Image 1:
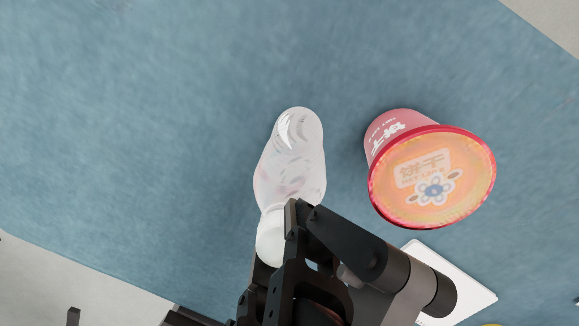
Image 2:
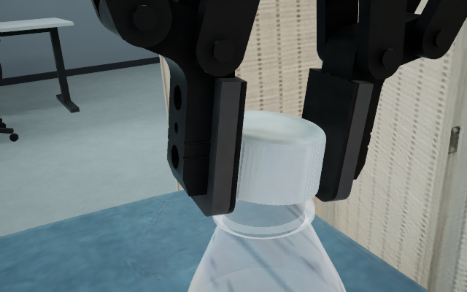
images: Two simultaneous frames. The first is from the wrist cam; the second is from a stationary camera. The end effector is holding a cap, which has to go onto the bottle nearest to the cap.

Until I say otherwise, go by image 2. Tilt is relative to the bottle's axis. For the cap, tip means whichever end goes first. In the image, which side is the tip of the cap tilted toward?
Left

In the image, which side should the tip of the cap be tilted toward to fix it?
Right

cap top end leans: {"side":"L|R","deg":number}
{"side":"R","deg":8}
